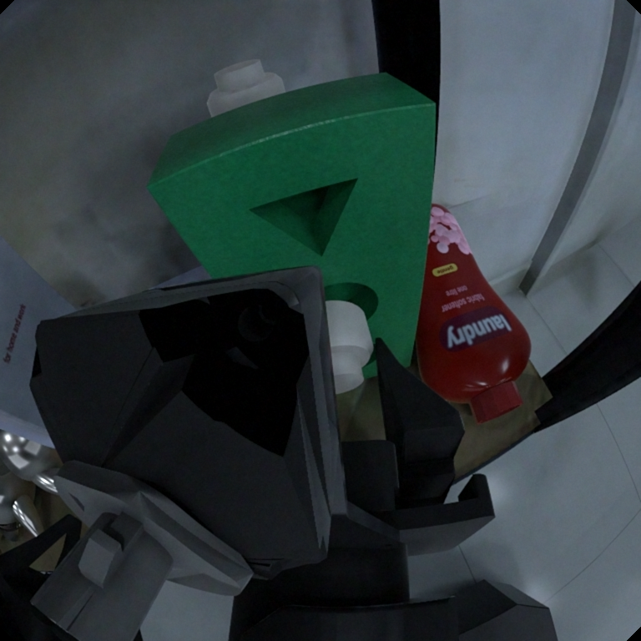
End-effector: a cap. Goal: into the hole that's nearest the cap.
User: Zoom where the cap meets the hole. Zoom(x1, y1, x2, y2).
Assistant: zoom(200, 200, 420, 420)
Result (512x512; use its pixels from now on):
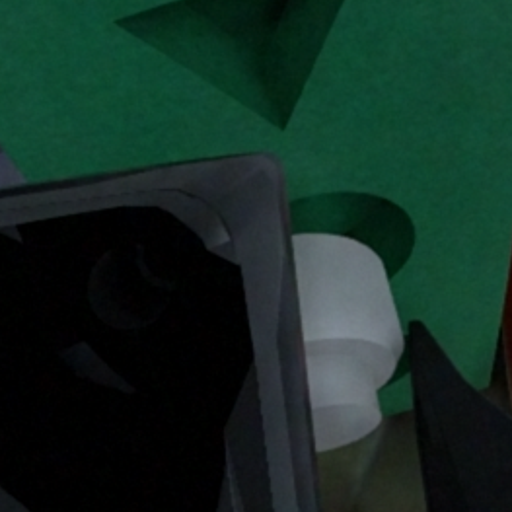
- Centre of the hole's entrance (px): (320, 258)
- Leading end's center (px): (289, 295)
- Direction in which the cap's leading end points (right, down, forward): [-0.18, -0.83, 0.53]
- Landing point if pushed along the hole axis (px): (283, 271)

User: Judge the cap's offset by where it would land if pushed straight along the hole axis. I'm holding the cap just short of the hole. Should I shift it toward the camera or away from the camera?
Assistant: I should shift it toward the camera.

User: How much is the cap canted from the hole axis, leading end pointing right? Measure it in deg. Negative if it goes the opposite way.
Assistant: +1

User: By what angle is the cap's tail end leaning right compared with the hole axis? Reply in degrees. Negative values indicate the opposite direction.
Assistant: -1
